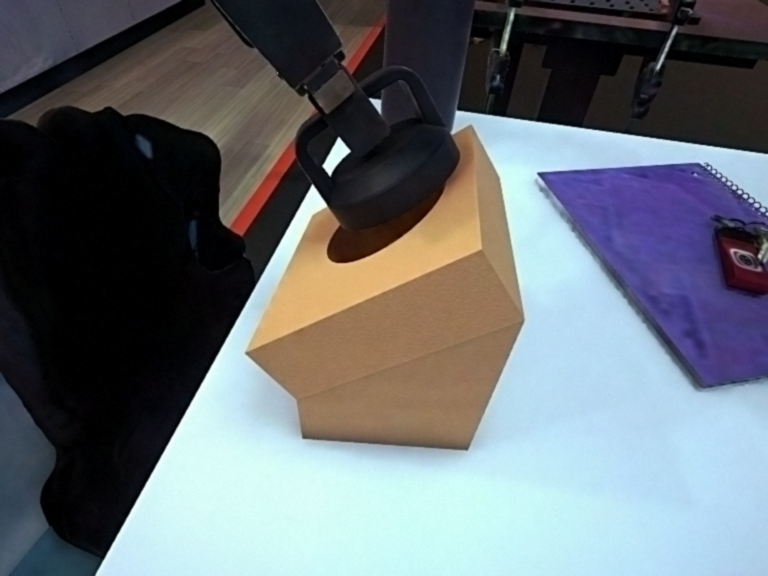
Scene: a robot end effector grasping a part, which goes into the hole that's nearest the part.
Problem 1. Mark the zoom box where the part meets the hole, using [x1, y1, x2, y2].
[290, 60, 550, 320]
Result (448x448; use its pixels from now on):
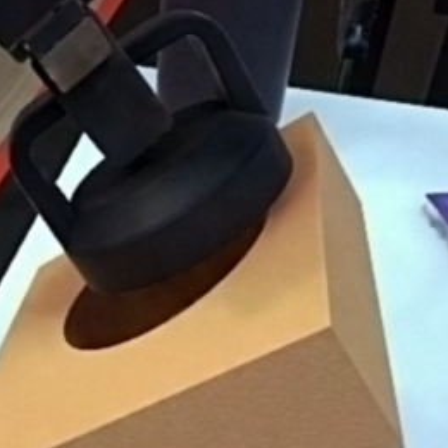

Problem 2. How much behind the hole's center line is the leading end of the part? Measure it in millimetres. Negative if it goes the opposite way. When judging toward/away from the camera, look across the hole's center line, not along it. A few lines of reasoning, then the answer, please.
Leading end at [185, 218], hole at [161, 265]
Gap along the axis ≈ 4.5 mm
Pushed straight in, it lands at [192, 229]
Its miss has a component of 11.3 px away from the viewer
Scale that way ≈ 1.1 px/mm
Offset = 11.3 / 1.1 = 10.3 mm
So: +10.3

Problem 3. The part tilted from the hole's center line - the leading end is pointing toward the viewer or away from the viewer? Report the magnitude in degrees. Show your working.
Leading end at [185, 218]
20 mm back along its center line: [152, 164]
If it were straight, that would be at [150, 166]
The difference has a component of 0.3 px toward the viewer
At about 0.84 px/mm, that's 0.3 / 0.84 = 0.4 mm
Its tail end leans asin(0.4 / 20) = 1° that way, so its leading end points away from the viewer
So: 1° away

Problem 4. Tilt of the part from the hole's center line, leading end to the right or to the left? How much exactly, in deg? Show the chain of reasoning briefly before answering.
Leading end at [185, 218]
20 mm back along its center line: [152, 164]
If it were straight, that would be at [150, 166]
The difference has a component of 2.7 px to the right
At about 3.3 px/mm, that's 2.7 / 3.3 = 0.8 mm
Its tail end leans asin(0.8 / 20) = 2° that way, so its leading end points to the left
So: 2° left

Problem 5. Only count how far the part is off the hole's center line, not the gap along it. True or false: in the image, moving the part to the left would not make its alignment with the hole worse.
True

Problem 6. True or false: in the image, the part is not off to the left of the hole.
True

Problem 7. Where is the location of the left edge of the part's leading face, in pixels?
[87, 283]

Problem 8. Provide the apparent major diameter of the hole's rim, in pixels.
247

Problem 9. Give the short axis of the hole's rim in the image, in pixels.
88

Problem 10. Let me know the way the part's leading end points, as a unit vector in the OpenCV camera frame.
[0.51, 0.70, 0.49]

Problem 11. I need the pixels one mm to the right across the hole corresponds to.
3.2
